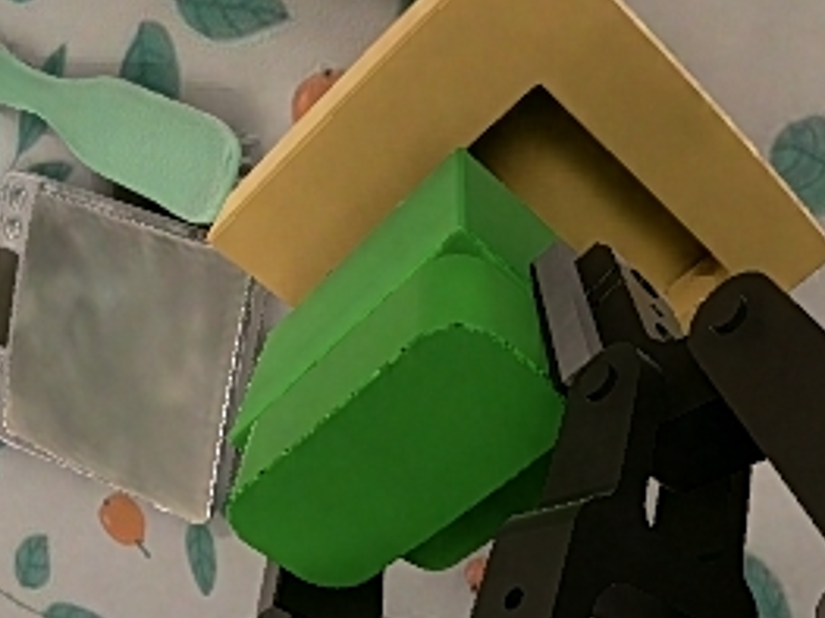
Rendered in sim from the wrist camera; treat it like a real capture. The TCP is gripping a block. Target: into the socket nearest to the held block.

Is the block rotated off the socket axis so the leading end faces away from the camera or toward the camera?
Away
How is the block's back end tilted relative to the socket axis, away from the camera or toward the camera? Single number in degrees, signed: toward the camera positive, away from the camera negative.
7
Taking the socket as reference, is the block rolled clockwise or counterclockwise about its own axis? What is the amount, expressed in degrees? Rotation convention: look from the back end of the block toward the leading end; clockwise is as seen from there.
Counterclockwise, 1°
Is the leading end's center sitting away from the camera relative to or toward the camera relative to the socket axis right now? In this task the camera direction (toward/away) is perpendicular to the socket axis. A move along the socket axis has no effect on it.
Away
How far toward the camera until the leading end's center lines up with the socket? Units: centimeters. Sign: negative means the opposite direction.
0.73
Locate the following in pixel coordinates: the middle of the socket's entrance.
[532, 279]
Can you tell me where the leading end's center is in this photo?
[464, 335]
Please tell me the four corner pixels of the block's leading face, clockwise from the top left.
[266, 334], [460, 143], [663, 329], [468, 484]
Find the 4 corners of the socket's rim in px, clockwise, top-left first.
[323, 278], [538, 81], [733, 275], [525, 428]
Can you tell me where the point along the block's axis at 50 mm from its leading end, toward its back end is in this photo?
[467, 490]
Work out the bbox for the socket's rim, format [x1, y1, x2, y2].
[323, 81, 733, 428]
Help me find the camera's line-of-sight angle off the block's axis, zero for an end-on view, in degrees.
32°
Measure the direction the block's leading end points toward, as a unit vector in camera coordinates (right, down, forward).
[0.00, -0.32, 0.95]
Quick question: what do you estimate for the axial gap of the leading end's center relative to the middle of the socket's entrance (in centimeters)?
0.95 cm
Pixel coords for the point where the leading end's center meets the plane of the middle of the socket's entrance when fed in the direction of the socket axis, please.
[464, 309]
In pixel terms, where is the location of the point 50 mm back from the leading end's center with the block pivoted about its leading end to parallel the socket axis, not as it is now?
[464, 513]
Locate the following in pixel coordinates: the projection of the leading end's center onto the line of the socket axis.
[535, 304]
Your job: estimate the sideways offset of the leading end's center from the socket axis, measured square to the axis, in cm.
1.72 cm
